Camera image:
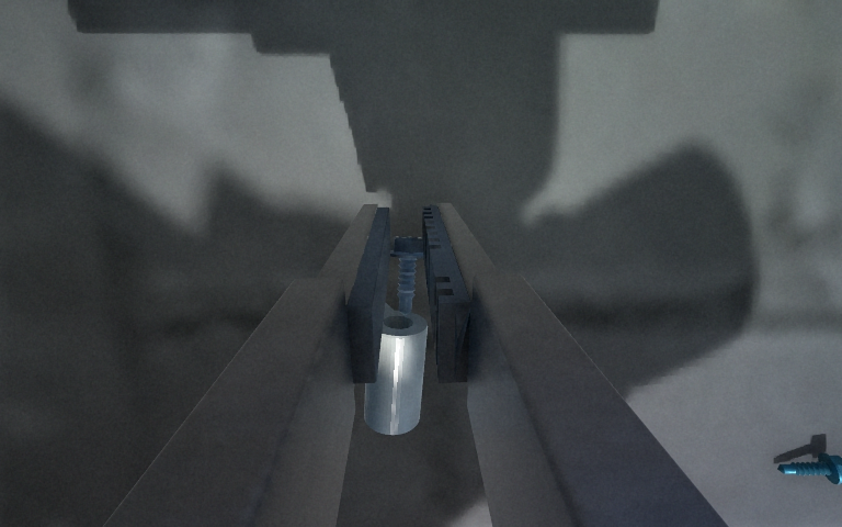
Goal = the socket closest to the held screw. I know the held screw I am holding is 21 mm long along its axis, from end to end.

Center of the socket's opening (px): [398, 322]
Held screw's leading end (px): [404, 316]
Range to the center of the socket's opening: 9.7 cm
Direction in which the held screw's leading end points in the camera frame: [-0.06, 0.99, 0.13]
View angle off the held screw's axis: 74°
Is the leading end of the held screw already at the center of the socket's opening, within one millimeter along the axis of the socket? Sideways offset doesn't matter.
Yes
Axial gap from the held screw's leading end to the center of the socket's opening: 0.0 mm
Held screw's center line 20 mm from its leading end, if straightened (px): [409, 242]
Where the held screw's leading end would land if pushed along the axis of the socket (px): [404, 316]
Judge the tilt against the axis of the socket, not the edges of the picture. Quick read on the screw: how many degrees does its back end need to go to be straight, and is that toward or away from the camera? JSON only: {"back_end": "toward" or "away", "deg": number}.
{"back_end": "toward", "deg": 9}
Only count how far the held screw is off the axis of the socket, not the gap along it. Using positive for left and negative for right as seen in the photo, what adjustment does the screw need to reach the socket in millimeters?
+1.6 mm
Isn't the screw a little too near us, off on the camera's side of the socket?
No
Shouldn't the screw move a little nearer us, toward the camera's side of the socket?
Yes
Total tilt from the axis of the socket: 9°
